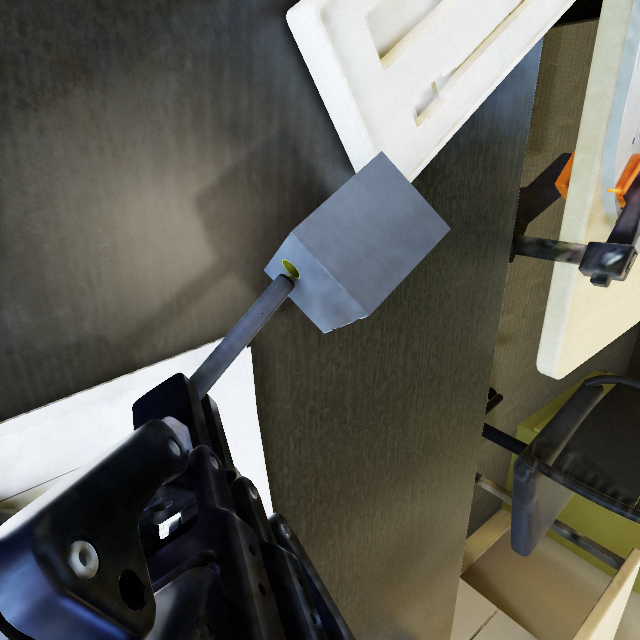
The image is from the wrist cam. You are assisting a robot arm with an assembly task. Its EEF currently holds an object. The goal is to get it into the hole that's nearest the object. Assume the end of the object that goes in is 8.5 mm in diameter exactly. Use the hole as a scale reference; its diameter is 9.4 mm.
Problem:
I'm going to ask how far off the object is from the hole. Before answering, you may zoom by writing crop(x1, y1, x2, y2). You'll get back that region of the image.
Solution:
crop(220, 230, 320, 330)
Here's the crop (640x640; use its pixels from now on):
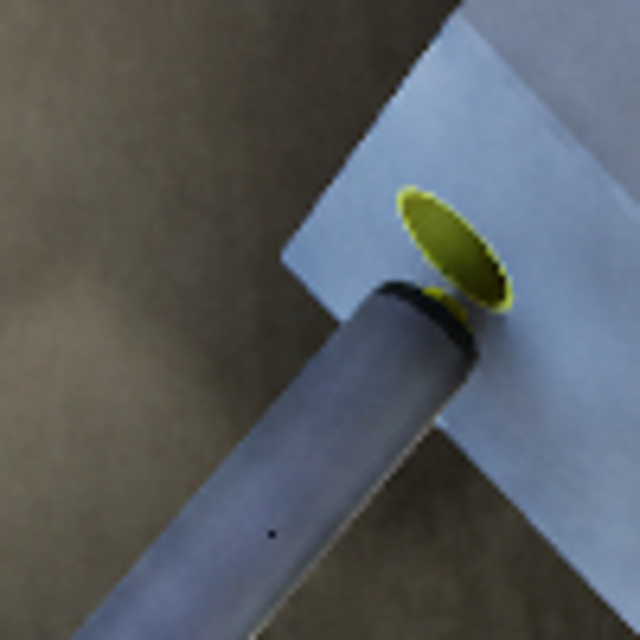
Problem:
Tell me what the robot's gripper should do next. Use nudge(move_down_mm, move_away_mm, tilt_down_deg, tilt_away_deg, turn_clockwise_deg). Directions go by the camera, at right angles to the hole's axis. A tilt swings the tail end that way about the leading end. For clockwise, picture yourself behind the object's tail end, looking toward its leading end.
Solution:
nudge(-2.1, -2.5, -6, 5, 0)
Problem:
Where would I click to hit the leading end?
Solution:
(448, 301)
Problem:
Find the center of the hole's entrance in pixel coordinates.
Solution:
(455, 250)
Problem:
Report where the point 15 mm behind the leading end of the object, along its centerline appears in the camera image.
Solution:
(308, 467)
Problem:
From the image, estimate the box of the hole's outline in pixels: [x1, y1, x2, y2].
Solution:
[402, 192, 508, 306]
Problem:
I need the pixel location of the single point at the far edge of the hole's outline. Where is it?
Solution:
(437, 267)
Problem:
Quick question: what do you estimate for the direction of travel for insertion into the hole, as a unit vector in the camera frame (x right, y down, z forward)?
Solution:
[0.67, -0.68, 0.32]
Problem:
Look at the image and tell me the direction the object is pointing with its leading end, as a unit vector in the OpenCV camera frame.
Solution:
[0.56, -0.73, 0.39]
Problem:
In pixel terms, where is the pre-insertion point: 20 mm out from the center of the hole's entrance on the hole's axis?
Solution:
(233, 457)
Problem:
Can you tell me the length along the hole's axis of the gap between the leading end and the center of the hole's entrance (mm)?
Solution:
1.8
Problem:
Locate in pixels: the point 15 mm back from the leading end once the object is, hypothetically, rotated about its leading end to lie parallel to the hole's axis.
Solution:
(285, 455)
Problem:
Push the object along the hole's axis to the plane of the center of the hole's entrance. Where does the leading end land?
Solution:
(467, 283)
